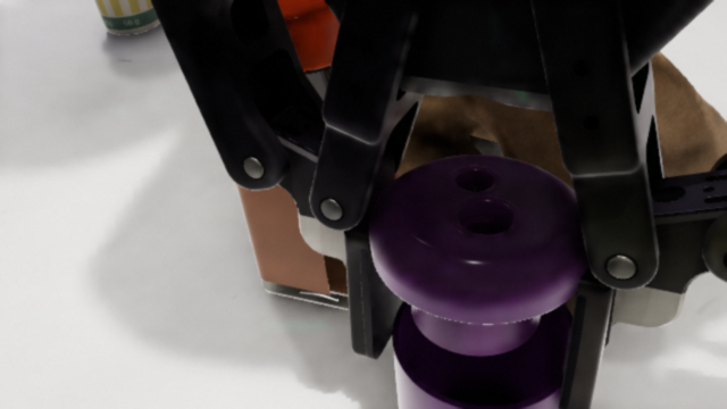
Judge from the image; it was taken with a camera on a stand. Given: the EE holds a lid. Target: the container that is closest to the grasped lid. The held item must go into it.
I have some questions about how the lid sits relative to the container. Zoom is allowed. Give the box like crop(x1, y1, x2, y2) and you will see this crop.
crop(370, 69, 710, 409)
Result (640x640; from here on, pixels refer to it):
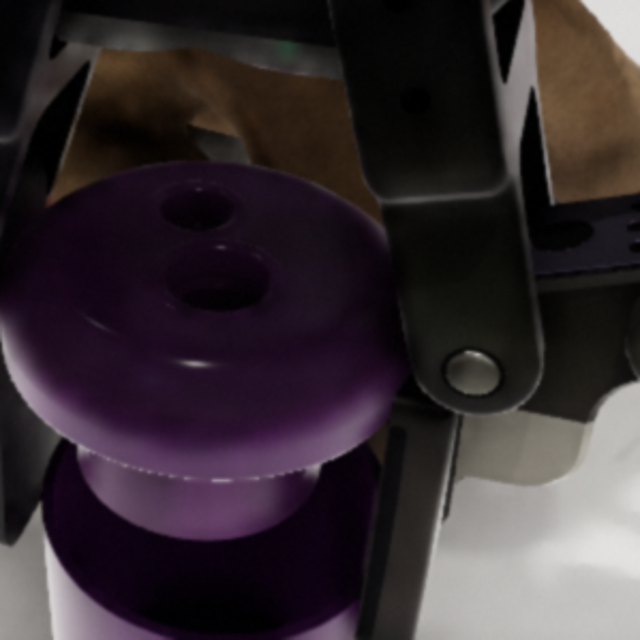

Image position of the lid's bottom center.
(197, 448)

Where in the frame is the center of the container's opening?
(214, 494)

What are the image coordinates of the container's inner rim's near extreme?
(211, 633)

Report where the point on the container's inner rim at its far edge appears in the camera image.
(217, 379)

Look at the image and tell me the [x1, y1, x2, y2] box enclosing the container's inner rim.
[53, 380, 381, 634]

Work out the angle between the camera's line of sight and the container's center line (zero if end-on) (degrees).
40

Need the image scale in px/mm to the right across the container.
8.3

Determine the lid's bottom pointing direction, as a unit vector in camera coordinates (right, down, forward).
[0.05, 0.81, 0.59]

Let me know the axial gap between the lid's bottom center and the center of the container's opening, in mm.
6.3

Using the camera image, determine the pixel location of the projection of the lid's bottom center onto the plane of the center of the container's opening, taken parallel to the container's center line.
(196, 482)

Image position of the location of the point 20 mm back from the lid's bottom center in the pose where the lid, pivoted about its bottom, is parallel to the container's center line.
(199, 327)

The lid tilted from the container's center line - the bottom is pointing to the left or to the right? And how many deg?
1 degree left

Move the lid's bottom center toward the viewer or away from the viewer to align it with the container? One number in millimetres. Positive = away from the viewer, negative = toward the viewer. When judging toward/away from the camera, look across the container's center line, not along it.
-1.7

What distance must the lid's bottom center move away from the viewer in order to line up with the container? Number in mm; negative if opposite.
-1.7

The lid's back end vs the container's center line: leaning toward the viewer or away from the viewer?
Away

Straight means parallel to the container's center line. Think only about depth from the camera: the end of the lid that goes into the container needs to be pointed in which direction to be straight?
Away from the camera
